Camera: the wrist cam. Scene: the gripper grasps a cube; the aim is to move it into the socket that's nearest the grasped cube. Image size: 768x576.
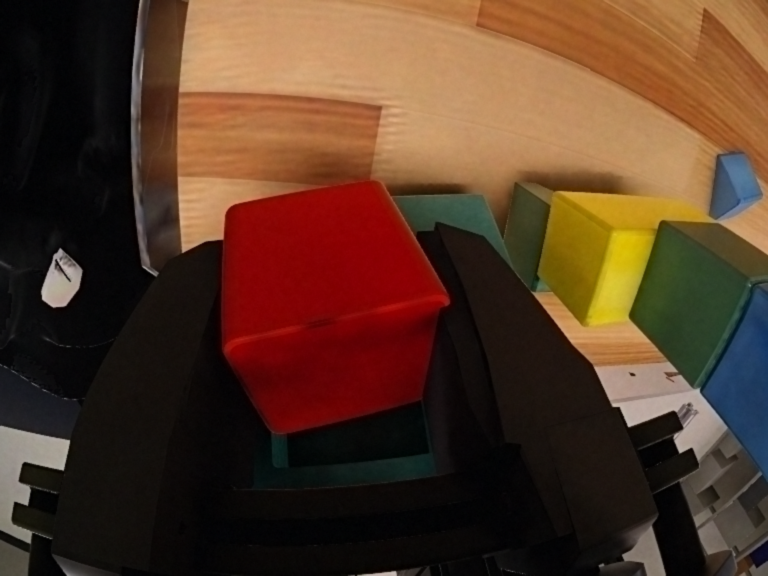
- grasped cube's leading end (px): [333, 353]
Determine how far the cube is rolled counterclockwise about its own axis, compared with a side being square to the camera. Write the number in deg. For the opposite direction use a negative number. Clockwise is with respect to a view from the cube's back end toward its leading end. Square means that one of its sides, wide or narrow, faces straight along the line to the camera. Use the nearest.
5
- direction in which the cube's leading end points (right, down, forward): [-0.02, 0.70, 0.72]
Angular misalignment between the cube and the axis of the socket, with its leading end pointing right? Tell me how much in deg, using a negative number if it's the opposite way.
0
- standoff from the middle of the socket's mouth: 5.3 mm
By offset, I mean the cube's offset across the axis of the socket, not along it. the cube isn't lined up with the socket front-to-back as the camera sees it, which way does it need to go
forward, toward the camera
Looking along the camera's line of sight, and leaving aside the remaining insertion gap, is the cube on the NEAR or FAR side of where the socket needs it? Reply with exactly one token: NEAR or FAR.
FAR
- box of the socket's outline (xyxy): [270, 301, 445, 467]
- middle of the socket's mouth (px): [350, 379]
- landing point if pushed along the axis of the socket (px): [335, 363]
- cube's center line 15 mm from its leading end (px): [326, 303]
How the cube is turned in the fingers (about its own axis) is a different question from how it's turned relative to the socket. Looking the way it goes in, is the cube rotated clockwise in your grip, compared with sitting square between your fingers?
No
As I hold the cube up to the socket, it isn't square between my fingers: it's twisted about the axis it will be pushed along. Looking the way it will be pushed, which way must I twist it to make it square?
Clockwise
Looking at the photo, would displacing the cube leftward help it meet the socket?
No
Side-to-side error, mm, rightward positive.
-2.7 mm
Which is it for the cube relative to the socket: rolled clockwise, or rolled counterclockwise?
counterclockwise
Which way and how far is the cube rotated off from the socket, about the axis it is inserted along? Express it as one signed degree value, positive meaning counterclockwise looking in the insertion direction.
+9°
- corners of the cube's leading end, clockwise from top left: [258, 313], [380, 287], [427, 399], [274, 437]
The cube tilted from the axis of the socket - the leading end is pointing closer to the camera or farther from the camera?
closer
